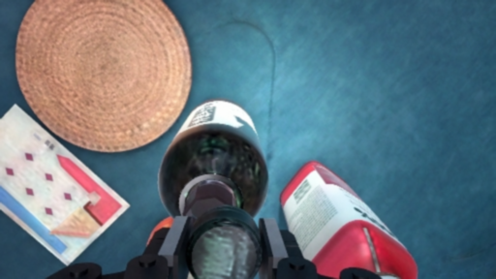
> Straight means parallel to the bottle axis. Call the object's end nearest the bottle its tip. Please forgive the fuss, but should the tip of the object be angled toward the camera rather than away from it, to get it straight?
Yes
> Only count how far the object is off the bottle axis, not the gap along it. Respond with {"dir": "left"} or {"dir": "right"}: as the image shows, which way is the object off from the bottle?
{"dir": "right"}
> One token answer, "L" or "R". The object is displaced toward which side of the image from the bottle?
R
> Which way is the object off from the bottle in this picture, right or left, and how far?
Right, 7.3 mm
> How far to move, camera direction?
4.0 mm toward the camera.
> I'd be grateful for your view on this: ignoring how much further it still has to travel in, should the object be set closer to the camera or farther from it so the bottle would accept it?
closer
